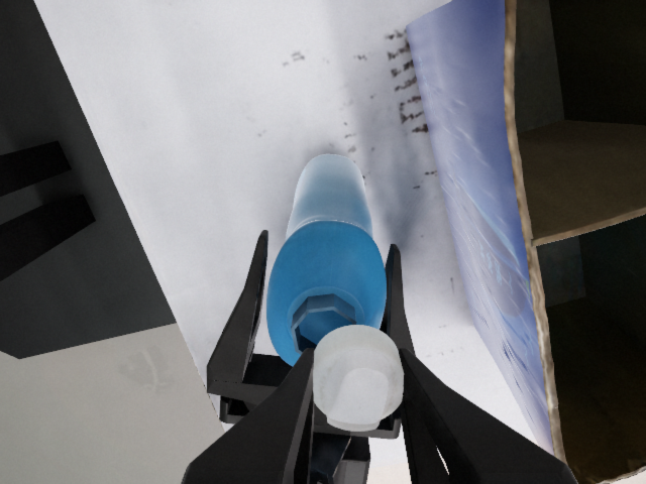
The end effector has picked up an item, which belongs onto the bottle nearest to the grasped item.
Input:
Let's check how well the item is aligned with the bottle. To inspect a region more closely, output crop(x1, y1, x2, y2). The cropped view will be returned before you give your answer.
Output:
crop(290, 260, 500, 470)
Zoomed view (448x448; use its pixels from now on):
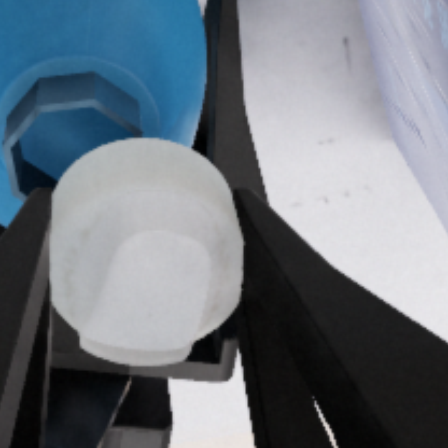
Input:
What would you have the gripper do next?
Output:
Shift the item 11 mm left and 5 mm closer to the camera. Then push it straight on.
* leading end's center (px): [141, 217]
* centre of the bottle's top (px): [75, 163]
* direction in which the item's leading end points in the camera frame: [0.02, -0.38, 0.93]
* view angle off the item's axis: 37°
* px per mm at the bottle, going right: 5.6
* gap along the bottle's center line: 9 mm
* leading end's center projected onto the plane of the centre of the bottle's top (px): [139, 186]
